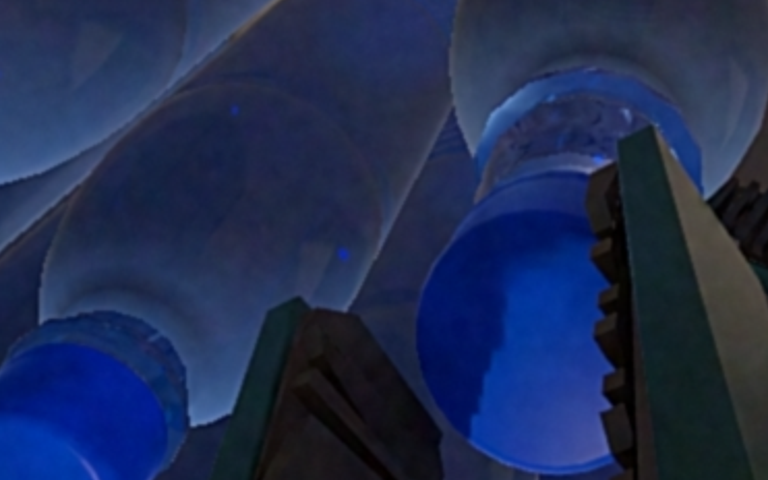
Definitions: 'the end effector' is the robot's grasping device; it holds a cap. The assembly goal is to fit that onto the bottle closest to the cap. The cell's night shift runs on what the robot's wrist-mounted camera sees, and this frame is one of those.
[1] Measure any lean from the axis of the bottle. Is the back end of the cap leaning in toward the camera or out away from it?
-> toward
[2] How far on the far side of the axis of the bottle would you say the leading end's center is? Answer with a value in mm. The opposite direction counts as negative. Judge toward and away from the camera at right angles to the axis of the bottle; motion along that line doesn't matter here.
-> +3.0
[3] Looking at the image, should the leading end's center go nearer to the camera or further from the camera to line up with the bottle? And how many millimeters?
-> Nearer, 3.0 mm
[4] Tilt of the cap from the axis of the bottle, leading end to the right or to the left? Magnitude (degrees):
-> Right, 6 degrees
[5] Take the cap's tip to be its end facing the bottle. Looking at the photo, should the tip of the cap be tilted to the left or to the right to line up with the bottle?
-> To the left.
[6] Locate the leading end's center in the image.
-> (566, 292)
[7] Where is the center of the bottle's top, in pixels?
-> (575, 243)
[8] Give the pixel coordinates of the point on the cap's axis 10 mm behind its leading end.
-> (549, 333)
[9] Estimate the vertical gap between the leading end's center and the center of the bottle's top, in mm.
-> 5.6 mm
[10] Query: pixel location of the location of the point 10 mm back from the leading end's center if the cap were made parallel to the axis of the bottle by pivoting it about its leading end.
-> (555, 349)
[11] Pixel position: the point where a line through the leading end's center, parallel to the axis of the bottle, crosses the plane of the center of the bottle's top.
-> (571, 264)
